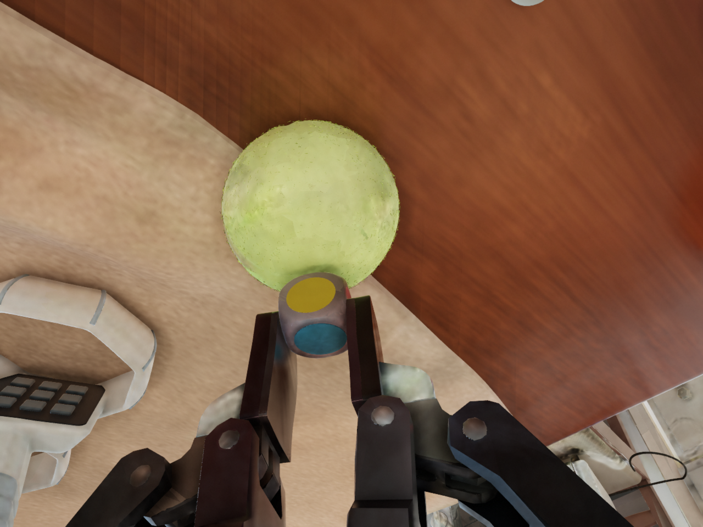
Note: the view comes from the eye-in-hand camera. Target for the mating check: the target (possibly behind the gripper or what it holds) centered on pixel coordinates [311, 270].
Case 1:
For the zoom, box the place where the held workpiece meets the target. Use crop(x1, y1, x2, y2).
crop(210, 200, 370, 360)
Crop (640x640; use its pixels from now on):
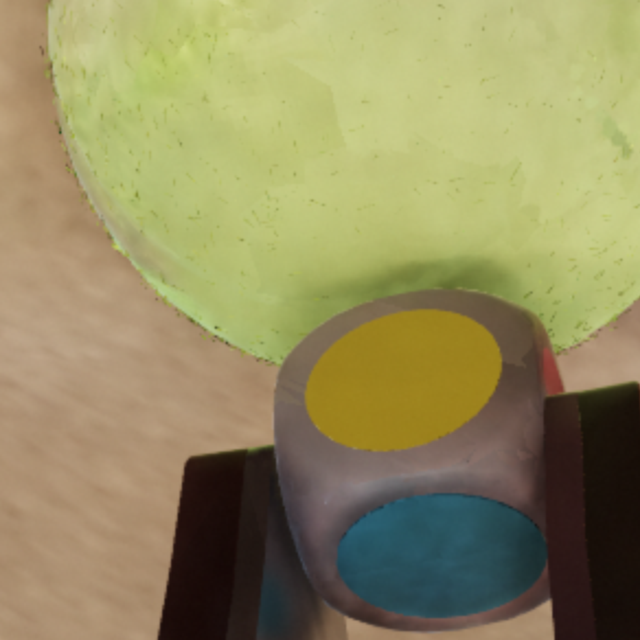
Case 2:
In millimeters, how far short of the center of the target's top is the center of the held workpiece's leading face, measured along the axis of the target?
8.0 mm
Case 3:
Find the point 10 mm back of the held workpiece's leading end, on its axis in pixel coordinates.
(434, 466)
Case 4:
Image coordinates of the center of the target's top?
(406, 280)
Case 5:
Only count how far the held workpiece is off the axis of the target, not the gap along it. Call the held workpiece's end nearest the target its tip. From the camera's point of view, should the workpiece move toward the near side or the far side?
Toward the near side.
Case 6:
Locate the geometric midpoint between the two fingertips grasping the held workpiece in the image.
(444, 504)
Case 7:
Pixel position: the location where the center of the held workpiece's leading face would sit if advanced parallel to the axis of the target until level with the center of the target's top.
(431, 302)
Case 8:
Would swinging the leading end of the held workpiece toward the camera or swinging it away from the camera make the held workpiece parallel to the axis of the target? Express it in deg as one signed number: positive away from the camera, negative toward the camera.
0
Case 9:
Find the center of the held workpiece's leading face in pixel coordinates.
(432, 372)
